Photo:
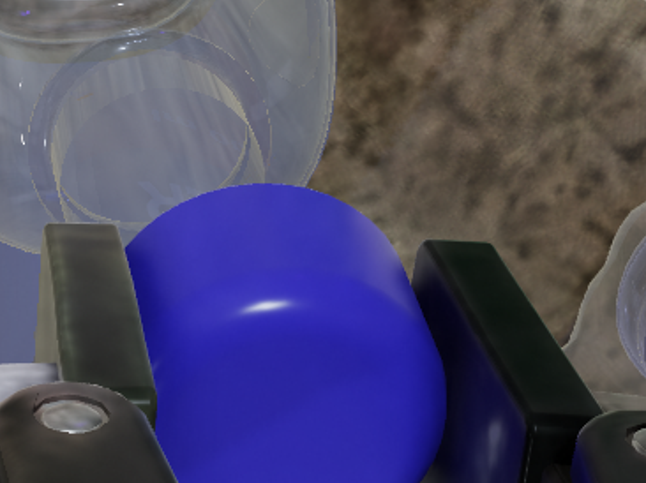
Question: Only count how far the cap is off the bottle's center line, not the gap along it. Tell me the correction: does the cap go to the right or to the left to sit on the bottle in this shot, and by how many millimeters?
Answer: To the left, 4.8 millimeters
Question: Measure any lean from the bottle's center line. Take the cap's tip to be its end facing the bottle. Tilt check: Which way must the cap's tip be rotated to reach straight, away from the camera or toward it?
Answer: The tip must be rotated 6° away from the camera.
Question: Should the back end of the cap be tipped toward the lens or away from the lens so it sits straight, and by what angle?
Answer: Toward the lens, 6°
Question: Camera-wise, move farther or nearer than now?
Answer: Farther
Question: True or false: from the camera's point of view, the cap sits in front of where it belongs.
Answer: True
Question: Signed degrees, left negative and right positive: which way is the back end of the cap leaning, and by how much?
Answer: -3°
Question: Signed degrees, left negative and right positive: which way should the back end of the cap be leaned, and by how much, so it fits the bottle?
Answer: +3°
